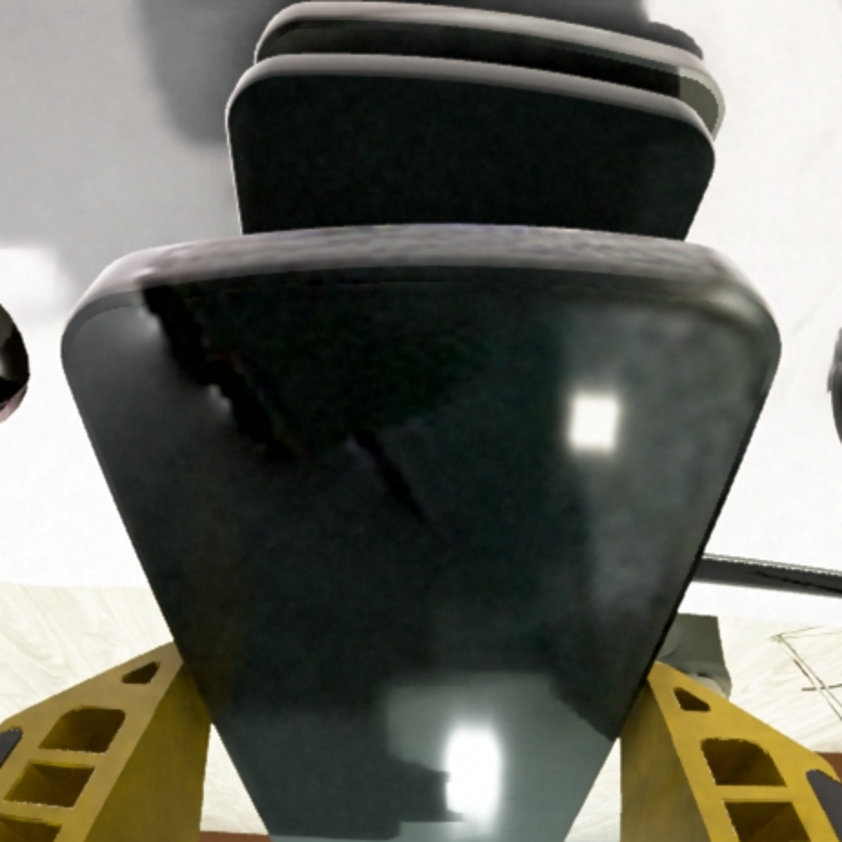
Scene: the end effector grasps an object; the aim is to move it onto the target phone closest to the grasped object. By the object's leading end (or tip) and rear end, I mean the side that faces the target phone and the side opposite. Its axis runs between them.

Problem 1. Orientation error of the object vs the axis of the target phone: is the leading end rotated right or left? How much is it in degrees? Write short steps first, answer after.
Leading end at [417, 654]
10 mm back along its center line: [415, 703]
If it were straight, that would be at [416, 709]
The difference has a component of 1.0 px left
At about 5.94 px/mm, that's 1.0 / 5.94 = 0.2 mm
Its rear end leans asin(0.2 / 10) = 1° that way, so its leading end points right
Final answer: Right, 1 degree
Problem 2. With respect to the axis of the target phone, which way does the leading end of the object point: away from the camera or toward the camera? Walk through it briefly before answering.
If it were straight, the object would be seen about 69° from end-on
It's seen about 55° from end-on
Its rear end leans 69 - 55 = 14° toward the camera, so its leading end points away from the camera
Final answer: Away
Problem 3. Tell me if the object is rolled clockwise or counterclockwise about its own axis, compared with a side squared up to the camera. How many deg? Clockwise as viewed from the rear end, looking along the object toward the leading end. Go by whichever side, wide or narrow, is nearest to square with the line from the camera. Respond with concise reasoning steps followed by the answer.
Across its leading end, its midline runs from [213, 650] to [623, 660]
Square to the camera, that would run from [212, 647] to [621, 663]
So it's rolled about 1° counterclockwise
Final answer: Counterclockwise, 1 degree
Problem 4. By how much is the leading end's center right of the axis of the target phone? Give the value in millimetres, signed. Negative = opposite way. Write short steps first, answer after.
Leading end at [417, 654], target phone at [438, 425]
Gap along the axis ≈ 54.7 mm
Pushed straight on, it lands at [420, 411]
Its miss has a component of 18.3 px left
Scale that way ≈ 4.74 px/mm
Offset = 18.3 / 4.74 = 3.9 mm
Final answer: -3.9
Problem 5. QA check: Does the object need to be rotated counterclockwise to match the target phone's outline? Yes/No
No
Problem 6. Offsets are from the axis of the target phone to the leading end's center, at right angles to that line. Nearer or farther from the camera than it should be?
nearer
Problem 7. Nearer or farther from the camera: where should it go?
farther
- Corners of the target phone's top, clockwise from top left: [217, 82], [736, 132], [531, 592], [299, 583]
